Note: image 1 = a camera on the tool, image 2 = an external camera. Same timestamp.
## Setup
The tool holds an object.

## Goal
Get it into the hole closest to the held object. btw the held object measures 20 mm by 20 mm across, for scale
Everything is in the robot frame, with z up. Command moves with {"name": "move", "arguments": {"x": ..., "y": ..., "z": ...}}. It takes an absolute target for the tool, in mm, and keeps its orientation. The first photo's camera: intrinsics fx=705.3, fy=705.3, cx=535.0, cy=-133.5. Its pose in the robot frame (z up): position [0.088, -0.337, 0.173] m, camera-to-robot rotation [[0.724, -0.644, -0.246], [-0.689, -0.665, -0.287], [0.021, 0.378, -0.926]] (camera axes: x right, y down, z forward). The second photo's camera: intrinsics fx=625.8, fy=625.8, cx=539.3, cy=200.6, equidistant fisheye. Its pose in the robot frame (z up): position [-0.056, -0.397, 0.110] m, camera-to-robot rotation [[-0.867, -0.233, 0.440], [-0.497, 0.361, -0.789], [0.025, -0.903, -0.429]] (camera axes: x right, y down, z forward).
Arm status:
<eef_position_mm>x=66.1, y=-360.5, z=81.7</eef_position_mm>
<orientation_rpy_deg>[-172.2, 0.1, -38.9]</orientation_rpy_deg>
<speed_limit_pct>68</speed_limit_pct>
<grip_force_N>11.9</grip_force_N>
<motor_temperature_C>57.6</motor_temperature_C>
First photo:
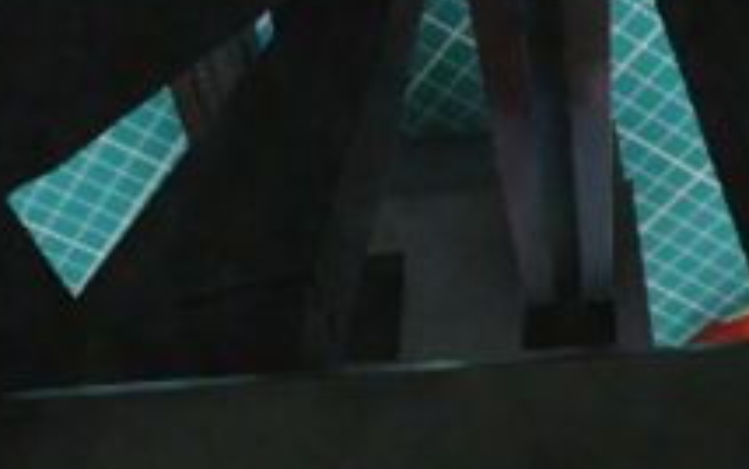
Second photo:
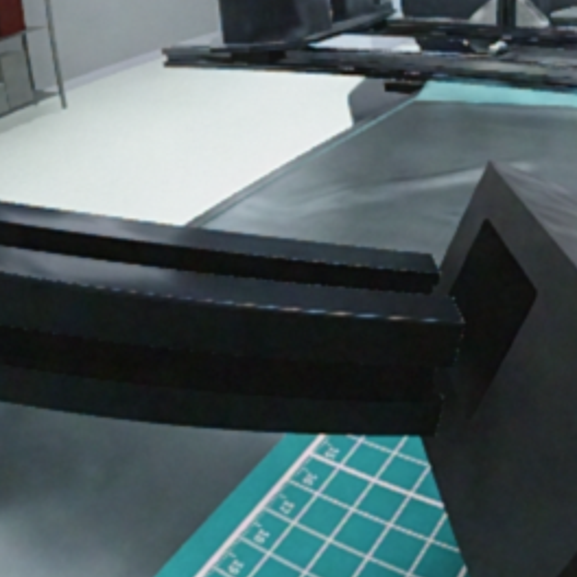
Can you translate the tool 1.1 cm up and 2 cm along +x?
{"name": "move", "arguments": {"x": 86.1, "y": -360.5, "z": 92.7}}
